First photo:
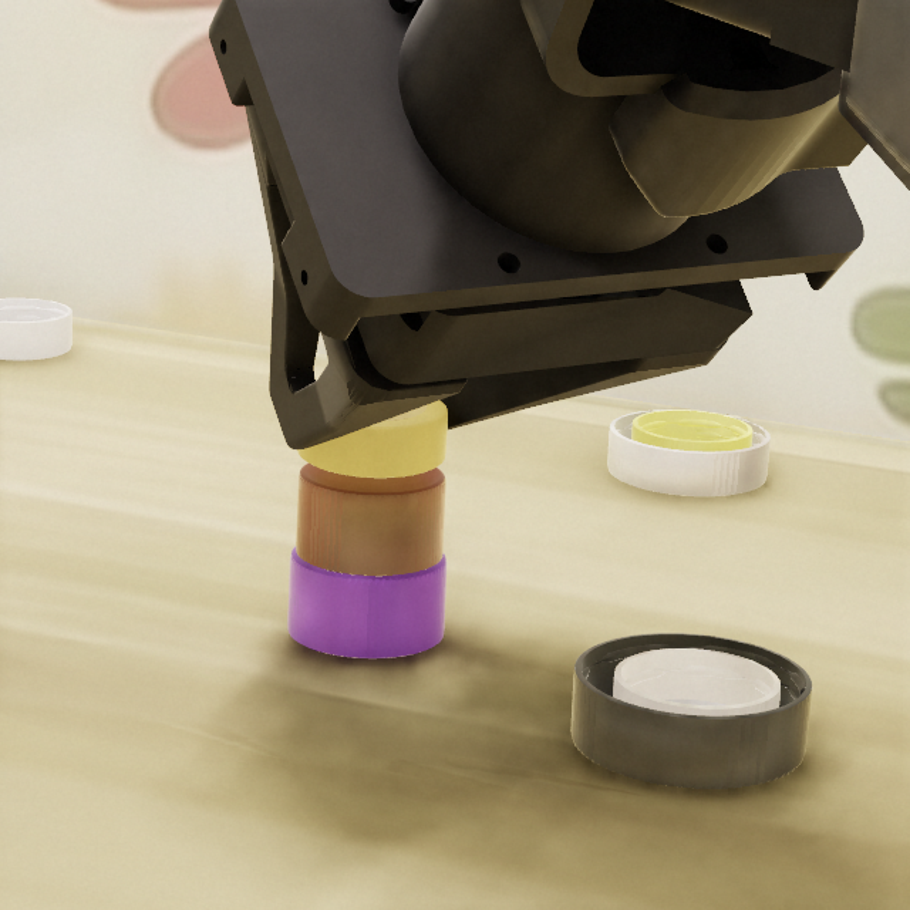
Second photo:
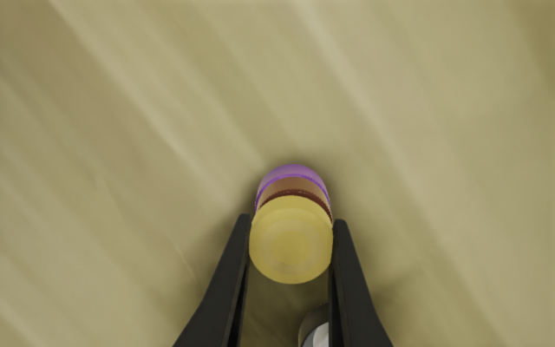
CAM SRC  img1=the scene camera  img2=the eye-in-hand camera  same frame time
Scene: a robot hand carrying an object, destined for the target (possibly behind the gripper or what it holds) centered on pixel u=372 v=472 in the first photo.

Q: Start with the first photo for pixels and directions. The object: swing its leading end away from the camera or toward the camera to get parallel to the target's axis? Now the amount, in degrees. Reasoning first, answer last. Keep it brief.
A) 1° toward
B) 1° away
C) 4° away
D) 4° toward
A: If it were straight, the object would be seen about 74° from end-on
It's seen about 70° from end-on
Its tail end leans 74 - 70 = 4° toward the camera, so its leading end points away from the camera
Answer: D

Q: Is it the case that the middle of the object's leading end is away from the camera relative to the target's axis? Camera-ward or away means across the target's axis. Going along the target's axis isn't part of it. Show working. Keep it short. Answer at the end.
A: The first photo: leading end at (371, 452), target at (372, 472)
The second photo: leading end at (291, 233), target at (293, 227)
Let g be the gap along the axis, d the offset away from the first photo's camera, and s the offset to the right in the first photo
s ≈ -0.4 mm
In the first photo it looks 3.8 mm out along the axis: 0.96 g + 0.29 d = 3.8
In the second photo it looks 2.2 mm out along the axis: 0.4 g - 0.77 d + 0.5 s = 2.2
Solving: g = 4.2 mm, d = -0.9 mm
Answer: no
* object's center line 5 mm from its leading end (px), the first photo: (372, 428)
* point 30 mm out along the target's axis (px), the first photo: (378, 324)
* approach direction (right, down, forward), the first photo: [-0.05, 0.96, 0.28]
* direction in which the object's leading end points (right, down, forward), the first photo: [-0.06, 0.94, 0.34]
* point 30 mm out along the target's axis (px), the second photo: (294, 268)
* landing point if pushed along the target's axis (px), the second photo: (291, 228)
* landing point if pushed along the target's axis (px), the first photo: (370, 473)
